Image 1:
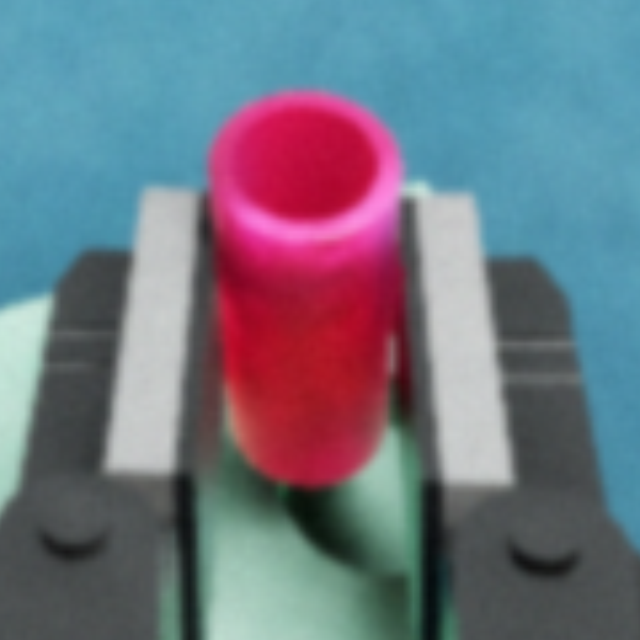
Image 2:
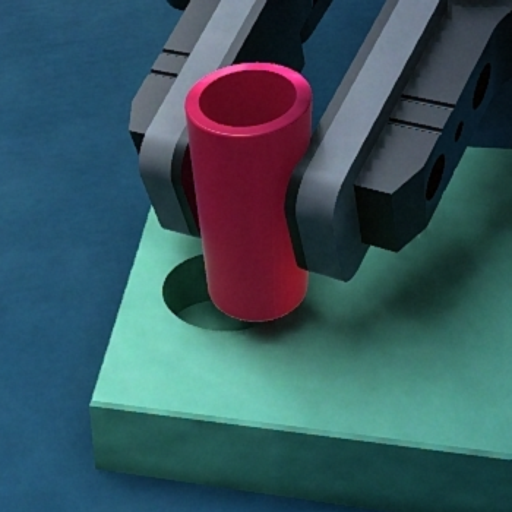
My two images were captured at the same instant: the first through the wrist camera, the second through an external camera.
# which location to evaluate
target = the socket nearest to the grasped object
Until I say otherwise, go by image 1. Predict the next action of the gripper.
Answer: Swing the grasped object's upper end 6° toward the camera, pivoting on its lower end. Move the grasped object 7 mm right and 3 mm toward the camera. Then push it straight in.
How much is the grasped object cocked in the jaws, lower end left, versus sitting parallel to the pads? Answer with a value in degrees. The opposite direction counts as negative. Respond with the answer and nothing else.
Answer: 0
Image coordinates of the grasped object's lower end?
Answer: (308, 420)
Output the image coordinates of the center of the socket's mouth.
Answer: (381, 469)
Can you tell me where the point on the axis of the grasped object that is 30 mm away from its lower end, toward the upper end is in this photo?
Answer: (305, 206)
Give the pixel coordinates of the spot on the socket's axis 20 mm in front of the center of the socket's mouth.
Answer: (378, 355)
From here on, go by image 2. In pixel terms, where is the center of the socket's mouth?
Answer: (224, 289)
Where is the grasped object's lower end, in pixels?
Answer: (257, 289)
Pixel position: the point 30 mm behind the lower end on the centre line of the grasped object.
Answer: (248, 131)
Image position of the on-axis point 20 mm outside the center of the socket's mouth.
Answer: (226, 186)
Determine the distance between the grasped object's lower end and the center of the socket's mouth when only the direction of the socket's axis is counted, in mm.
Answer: 4 mm
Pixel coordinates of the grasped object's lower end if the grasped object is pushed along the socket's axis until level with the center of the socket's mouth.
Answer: (256, 311)
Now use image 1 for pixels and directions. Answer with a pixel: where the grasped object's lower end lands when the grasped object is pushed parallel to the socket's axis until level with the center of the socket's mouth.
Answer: (310, 444)
